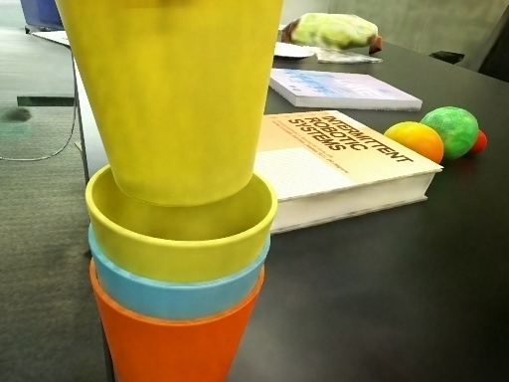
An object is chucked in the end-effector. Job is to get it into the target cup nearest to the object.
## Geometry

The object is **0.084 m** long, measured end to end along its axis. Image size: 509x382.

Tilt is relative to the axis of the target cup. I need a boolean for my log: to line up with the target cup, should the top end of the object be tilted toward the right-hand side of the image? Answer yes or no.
yes

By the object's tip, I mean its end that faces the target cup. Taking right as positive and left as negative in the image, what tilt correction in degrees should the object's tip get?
-7°

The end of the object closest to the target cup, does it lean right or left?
It leans right.
